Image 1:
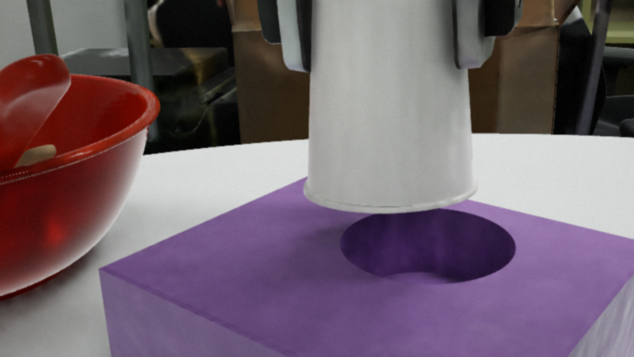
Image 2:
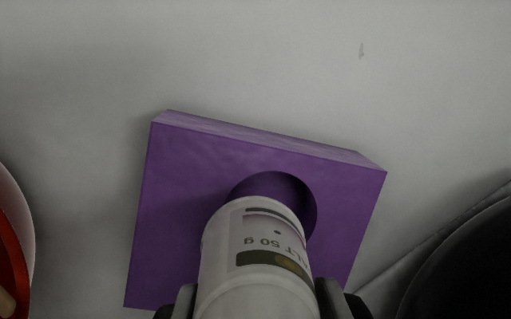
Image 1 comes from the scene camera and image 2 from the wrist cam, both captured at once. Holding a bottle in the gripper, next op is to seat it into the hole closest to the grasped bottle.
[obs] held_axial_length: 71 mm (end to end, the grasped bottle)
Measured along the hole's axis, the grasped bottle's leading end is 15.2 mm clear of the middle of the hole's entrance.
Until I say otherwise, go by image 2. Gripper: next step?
Tilt the bottle's rear end 3.0 degrees right and 5.7 degrees to the far side, pivoting on its leading end. Move the bottle 9.7 mm right and 3.2 mm to the near side. Then guide it straight in.
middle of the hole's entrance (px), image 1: [426, 241]
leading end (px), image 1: [390, 191]
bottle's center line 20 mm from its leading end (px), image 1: [388, 116]
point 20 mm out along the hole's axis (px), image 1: [428, 172]
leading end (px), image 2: [253, 245]
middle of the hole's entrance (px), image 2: [269, 218]
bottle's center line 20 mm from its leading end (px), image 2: [253, 271]
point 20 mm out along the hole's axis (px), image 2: [275, 240]
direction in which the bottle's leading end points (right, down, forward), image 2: [-0.02, -0.21, 0.98]
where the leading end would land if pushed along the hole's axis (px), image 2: [250, 228]
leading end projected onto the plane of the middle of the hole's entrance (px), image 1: [389, 243]

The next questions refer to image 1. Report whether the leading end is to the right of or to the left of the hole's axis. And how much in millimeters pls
10.0 mm left

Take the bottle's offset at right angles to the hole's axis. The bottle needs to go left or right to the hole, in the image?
Right
